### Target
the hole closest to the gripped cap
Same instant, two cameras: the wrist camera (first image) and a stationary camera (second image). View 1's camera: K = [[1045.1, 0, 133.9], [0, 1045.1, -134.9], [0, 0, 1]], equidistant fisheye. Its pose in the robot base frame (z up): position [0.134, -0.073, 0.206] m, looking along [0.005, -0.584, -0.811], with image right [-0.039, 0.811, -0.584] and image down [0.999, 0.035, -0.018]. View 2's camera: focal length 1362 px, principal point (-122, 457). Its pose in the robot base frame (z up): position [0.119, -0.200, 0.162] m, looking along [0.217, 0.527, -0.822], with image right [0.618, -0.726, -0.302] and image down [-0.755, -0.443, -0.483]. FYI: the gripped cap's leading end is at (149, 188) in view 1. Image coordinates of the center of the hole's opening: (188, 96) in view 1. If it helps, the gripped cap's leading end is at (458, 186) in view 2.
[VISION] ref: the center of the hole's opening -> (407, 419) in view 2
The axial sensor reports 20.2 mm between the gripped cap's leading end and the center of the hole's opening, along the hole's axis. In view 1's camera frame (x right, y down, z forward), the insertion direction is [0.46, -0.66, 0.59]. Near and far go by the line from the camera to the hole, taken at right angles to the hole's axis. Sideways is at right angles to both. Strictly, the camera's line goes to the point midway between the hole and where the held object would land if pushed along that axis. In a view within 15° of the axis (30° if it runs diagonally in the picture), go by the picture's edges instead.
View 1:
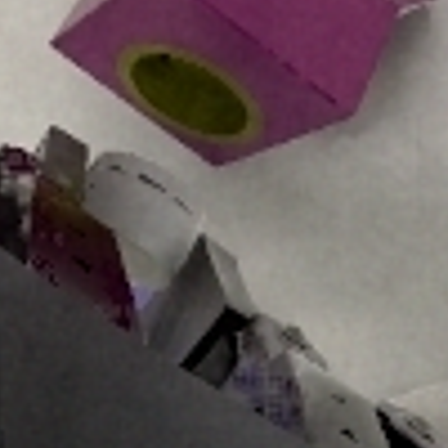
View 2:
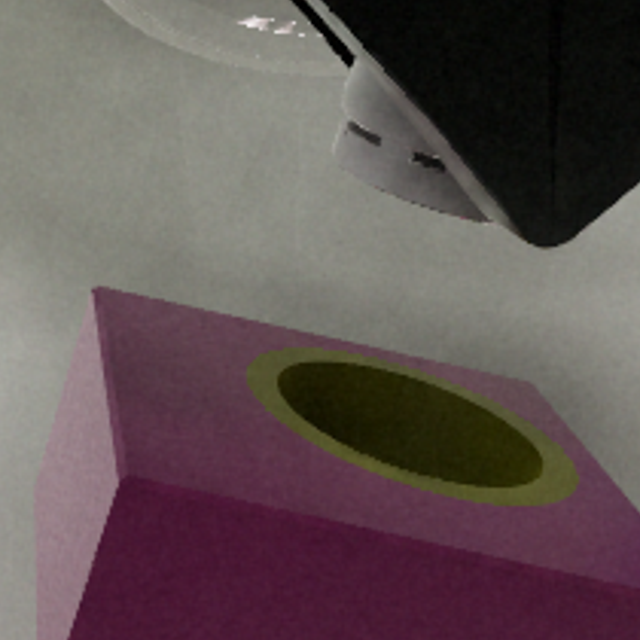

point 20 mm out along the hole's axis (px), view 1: (136, 188)
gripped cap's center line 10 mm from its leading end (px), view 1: (120, 237)
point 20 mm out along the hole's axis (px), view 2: (500, 200)
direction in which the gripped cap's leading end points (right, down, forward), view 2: [-0.18, 0.86, 0.48]
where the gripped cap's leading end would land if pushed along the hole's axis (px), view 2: (368, 407)
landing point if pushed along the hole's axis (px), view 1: (201, 94)
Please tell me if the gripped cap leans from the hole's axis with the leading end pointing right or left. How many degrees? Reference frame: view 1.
right, 1 degree
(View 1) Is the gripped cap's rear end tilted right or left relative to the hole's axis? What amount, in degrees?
left, 1 degree
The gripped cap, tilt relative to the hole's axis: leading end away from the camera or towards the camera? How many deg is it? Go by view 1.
away, 1 degree
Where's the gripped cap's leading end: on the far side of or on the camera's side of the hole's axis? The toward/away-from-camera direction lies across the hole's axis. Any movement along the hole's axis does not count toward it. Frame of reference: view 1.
camera's side
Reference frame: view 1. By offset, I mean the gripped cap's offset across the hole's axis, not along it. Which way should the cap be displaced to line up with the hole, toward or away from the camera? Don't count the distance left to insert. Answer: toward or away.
away
